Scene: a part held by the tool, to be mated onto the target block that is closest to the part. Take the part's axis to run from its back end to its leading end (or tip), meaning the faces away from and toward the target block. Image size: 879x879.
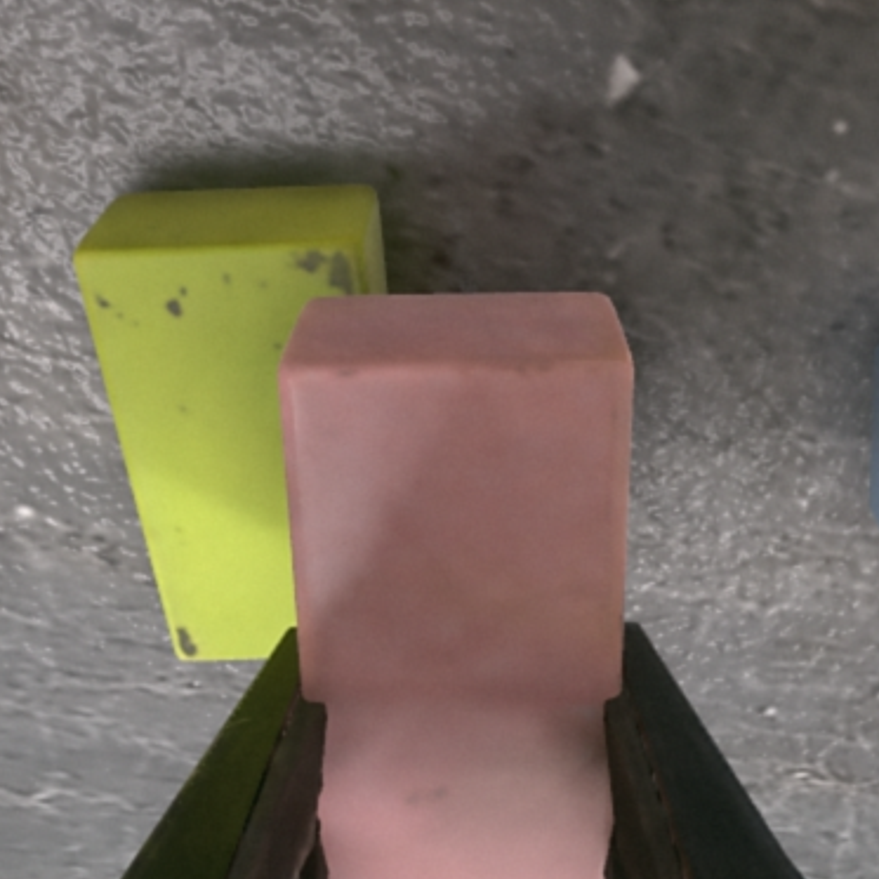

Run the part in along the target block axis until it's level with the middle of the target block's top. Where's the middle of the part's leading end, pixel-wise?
[464, 483]
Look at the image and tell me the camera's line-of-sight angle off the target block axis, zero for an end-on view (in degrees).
43.3°
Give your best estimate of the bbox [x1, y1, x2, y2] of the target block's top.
[61, 239, 407, 668]
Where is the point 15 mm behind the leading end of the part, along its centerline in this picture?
[460, 667]
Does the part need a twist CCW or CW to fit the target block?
It needs a 1.8° twist CCW.
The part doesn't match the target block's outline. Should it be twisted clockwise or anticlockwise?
anticlockwise
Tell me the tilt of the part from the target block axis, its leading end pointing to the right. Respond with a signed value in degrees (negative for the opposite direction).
1.8
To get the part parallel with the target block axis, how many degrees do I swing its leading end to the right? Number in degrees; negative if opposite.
-1.8
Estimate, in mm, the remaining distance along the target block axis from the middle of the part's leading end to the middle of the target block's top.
11.1 mm
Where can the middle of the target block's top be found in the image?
[256, 480]
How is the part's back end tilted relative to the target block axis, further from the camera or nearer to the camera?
Nearer
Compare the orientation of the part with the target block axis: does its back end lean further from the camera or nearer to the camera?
Nearer
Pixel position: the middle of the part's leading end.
[463, 557]
